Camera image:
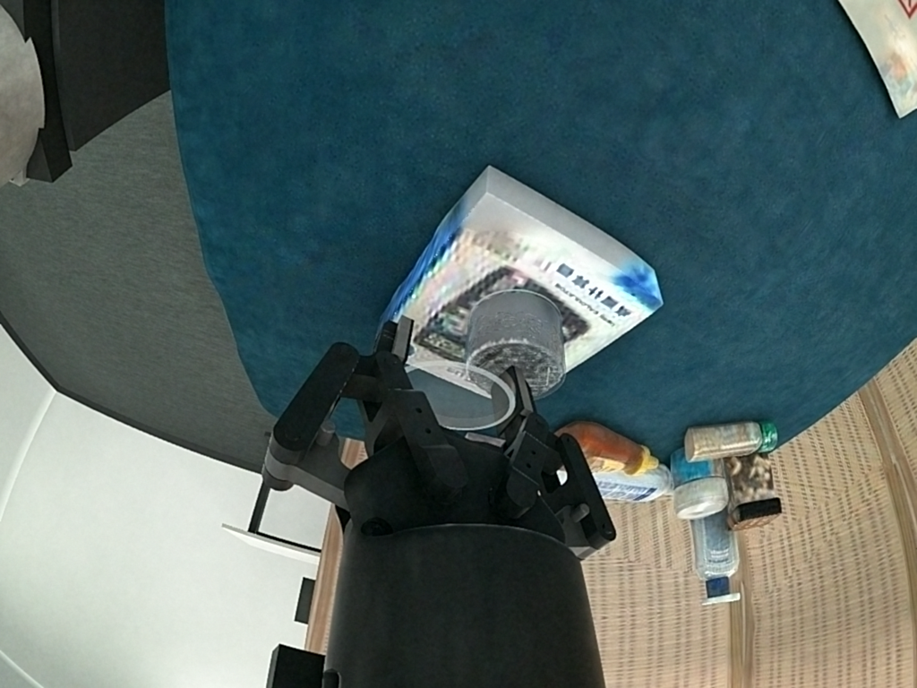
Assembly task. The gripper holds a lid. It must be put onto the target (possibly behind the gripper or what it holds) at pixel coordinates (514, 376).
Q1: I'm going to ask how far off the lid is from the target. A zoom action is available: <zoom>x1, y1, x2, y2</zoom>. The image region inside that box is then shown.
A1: <zoom>210, 150, 630, 570</zoom>
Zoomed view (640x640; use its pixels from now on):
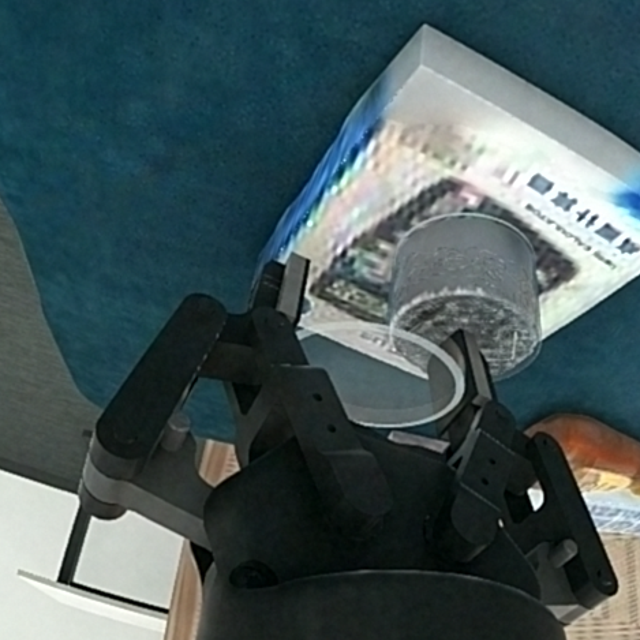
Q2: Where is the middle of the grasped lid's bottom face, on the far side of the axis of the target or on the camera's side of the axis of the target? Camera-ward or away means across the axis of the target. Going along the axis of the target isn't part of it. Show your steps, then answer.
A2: Leading end at [371, 363], target at [462, 345]
Gap along the axis ≈ 23.5 mm
Pushed straight on, it lands at [378, 305]
Its miss has a component of 32.9 px towards the camera
Scale that way ≈ 1.7 px/mm
Offset = 32.9 / 1.7 = 19.4 mm
Answer: Camera's side
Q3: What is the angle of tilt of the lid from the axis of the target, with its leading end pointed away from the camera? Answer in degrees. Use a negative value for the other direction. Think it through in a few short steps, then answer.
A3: If it were straight, the lid would be seen about 57° from end-on
It's seen about 57° from end-on
Its tail end leans 57 - 57 = 0°
Answer: 0
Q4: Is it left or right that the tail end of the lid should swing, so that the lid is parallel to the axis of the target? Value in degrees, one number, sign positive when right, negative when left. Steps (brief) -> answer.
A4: Leading end at [371, 363]
10 mm back along its center line: [366, 390]
If it were straight, that would be at [367, 390]
The difference has a component of 1.0 px left
At about 3.25 px/mm, that's 1.0 / 3.25 = 0.3 mm
Its tail end leans asin(0.3 / 10) = 2° that way, so its leading end points right
Answer: 2
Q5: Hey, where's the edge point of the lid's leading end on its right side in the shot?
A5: [464, 373]
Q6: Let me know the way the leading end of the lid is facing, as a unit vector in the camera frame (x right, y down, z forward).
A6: [0.14, -0.76, 0.63]
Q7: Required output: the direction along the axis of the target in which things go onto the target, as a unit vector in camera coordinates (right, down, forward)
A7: [0.10, -0.77, 0.63]
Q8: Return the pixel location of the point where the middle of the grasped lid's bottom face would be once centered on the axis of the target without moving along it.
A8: [461, 401]
